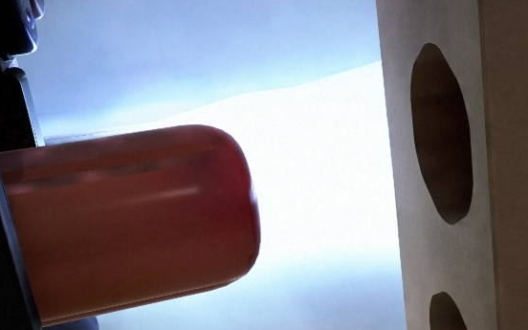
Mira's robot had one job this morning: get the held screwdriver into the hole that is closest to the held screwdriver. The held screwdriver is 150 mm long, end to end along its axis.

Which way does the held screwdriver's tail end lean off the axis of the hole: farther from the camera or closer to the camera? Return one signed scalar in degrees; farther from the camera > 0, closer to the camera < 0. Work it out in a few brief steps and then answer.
Leading end at (256, 197)
30 mm back along its center line: (76, 230)
If it were straight, that would be at (77, 227)
The difference has a component of 2.1 px closer to the camera
At about 1.24 px/mm, that's 2.1 / 1.24 = 1.7 mm
Its tail end leans asin(1.7 / 30) = 3° that way, so its leading end points farther from the camera
So: -3
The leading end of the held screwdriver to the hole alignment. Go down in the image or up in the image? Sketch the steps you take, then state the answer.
Leading end at (256, 197), hole at (438, 135)
Gap along the axis ≈ 34.4 mm
Pushed straight in, it lands at (440, 166)
Its miss has a component of 31.1 px down in the image
Scale that way ≈ 5.37 px/mm
Offset = 31.1 / 5.37 = 5.8 mm
So: Up
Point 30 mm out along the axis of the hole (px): (277, 160)
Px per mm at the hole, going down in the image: 5.4
